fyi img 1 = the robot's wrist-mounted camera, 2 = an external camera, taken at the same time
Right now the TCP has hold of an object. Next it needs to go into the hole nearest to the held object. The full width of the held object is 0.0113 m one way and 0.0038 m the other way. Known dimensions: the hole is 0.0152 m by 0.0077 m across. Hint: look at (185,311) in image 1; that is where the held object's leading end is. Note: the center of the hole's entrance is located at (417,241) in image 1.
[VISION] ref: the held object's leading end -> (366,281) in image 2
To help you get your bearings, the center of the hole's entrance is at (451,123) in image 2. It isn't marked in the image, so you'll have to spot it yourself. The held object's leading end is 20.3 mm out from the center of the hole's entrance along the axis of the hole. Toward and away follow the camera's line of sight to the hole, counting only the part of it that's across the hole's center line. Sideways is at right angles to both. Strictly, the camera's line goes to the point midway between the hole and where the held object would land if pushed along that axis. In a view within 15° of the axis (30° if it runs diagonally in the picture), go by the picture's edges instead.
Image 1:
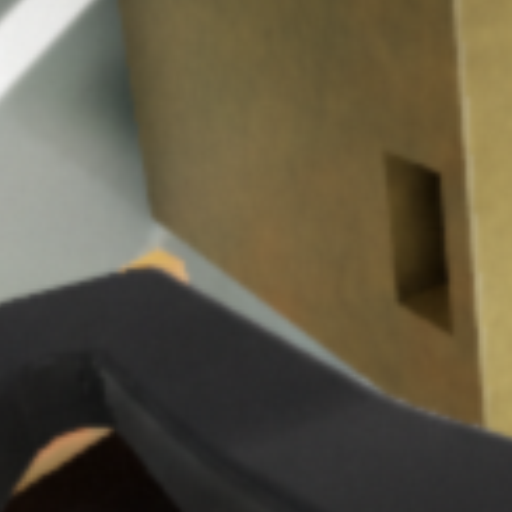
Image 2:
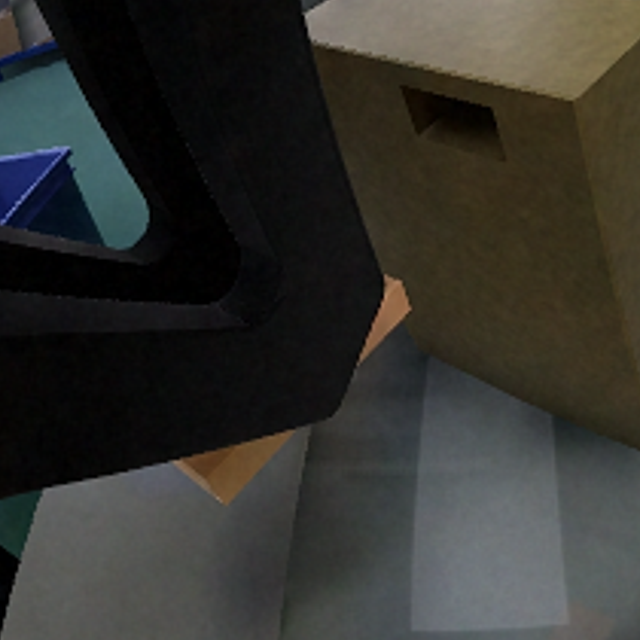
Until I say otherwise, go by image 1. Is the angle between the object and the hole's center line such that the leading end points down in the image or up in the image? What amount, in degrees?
10° up

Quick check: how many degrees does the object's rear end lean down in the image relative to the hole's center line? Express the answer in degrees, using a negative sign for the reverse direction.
10

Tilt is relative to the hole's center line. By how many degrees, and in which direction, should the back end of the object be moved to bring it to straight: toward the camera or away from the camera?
4°, away from the camera

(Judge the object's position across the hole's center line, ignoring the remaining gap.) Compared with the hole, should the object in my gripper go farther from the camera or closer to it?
It should go closer to the camera.
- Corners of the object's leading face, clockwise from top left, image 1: (157,248), (182,261), (212,374), (187,358)
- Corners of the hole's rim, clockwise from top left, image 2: (400,85), (492,107), (507,163), (417,136)
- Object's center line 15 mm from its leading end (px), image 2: (272,370)
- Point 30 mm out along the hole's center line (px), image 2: (264,291)
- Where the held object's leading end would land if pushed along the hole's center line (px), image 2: (479,170)
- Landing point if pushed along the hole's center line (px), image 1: (375,242)
